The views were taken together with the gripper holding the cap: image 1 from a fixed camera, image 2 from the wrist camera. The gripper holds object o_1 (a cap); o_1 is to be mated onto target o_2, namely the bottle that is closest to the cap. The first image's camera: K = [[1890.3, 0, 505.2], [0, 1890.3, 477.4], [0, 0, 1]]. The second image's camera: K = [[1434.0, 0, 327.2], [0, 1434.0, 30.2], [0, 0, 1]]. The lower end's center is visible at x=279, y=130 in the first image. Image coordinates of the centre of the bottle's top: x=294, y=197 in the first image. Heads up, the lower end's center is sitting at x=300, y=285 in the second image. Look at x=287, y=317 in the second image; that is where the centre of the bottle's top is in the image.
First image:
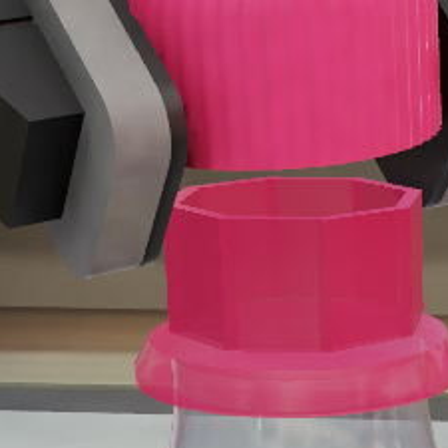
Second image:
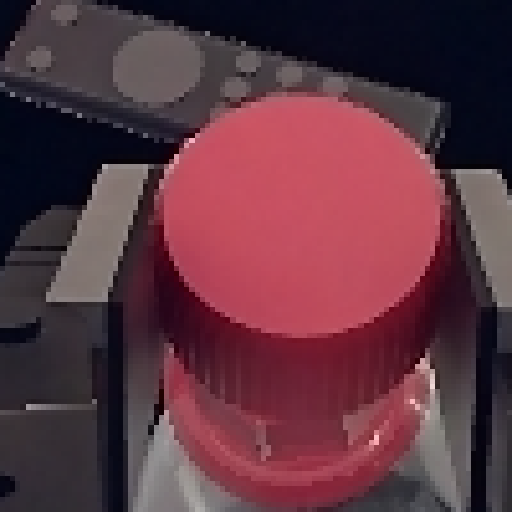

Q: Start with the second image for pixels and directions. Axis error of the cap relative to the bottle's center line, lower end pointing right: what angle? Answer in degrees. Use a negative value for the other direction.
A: -5
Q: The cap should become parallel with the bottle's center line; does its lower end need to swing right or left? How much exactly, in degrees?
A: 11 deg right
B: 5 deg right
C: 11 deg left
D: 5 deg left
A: B
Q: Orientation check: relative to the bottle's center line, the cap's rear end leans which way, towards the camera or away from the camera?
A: away
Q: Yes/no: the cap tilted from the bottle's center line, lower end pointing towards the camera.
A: yes
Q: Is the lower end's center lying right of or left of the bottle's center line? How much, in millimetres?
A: 1.9 mm right
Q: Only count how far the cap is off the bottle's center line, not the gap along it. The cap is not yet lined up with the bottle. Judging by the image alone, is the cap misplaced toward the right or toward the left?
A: Toward the right
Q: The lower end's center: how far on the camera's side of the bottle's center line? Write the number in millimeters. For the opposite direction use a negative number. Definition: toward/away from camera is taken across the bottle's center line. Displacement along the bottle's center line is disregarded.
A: -0.5
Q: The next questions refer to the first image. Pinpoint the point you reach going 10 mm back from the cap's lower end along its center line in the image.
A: x=271, y=21
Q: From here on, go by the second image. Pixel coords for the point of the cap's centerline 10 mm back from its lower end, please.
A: x=301, y=239
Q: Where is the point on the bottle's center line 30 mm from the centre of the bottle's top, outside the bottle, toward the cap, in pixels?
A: x=264, y=189
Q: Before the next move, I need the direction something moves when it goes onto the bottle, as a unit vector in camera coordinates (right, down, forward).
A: [0.05, 0.56, 0.83]
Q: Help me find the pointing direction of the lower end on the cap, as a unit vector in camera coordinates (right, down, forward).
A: [-0.02, 0.61, 0.79]
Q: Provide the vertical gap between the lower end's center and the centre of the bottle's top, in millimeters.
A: 6.6
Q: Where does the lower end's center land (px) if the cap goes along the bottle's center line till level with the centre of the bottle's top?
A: x=303, y=310
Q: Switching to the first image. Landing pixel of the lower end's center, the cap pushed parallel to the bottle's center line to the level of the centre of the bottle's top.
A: x=281, y=200
